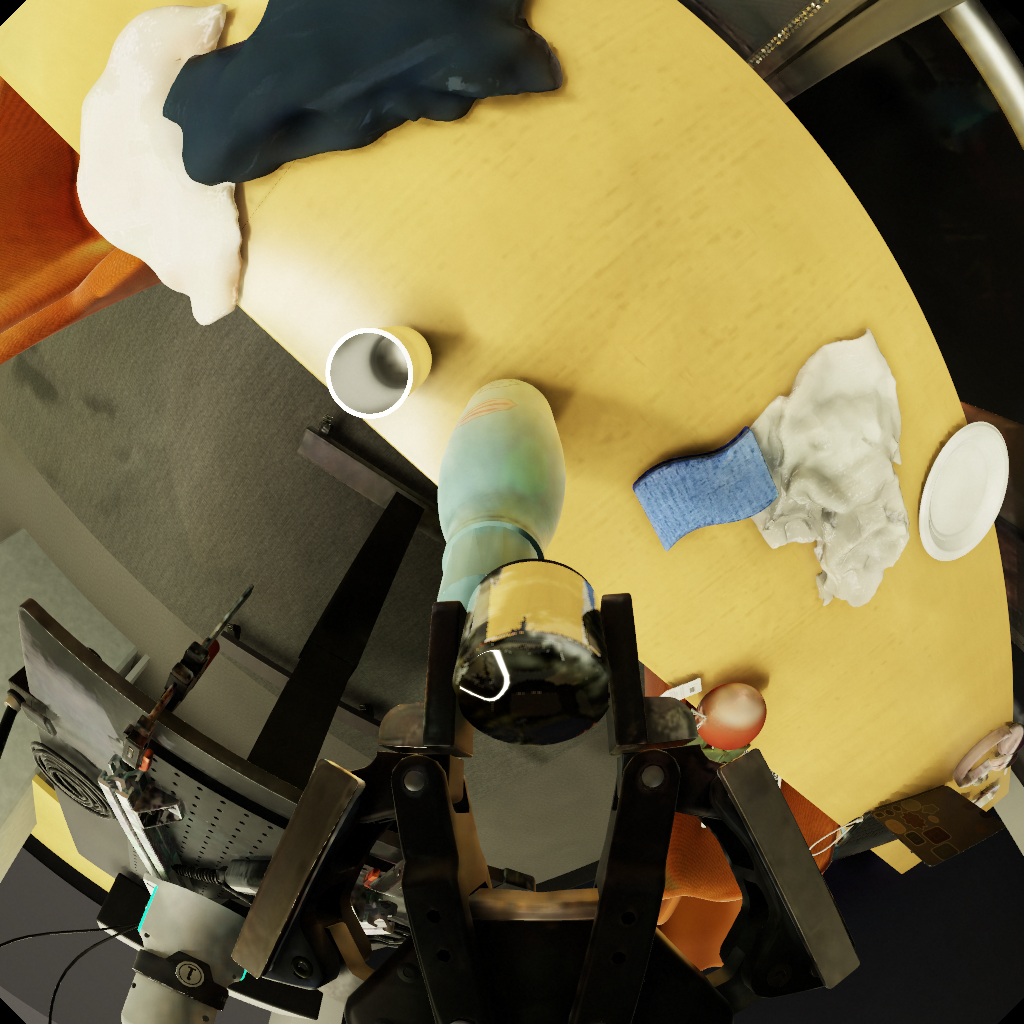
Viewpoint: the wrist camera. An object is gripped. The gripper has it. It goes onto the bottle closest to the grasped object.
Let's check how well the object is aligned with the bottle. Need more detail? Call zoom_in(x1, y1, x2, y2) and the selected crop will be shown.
zoom_in(350, 410, 730, 790)
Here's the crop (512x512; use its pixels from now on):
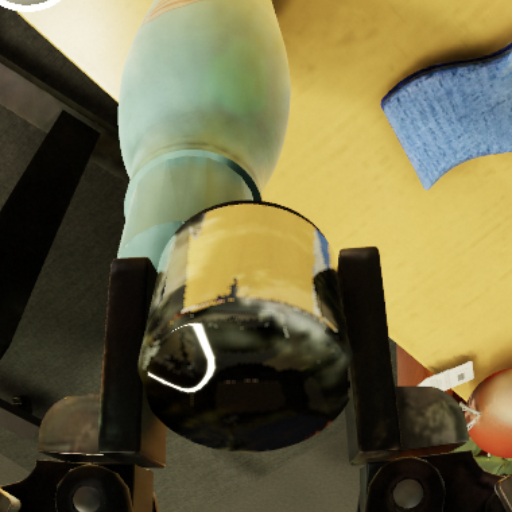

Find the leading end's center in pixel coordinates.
(248, 273)

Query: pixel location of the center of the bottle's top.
(187, 284)

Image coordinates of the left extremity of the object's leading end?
(162, 270)

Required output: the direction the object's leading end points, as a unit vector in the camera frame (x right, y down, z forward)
[0.04, -0.42, 0.91]

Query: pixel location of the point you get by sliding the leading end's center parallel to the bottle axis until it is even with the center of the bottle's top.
(248, 267)

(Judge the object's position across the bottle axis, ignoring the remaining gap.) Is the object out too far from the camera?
No

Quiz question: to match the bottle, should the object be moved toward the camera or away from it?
Away from it

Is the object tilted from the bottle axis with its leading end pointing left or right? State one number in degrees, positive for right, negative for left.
1

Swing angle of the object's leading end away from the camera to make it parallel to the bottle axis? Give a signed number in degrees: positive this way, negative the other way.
1

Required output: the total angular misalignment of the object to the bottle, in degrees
2°
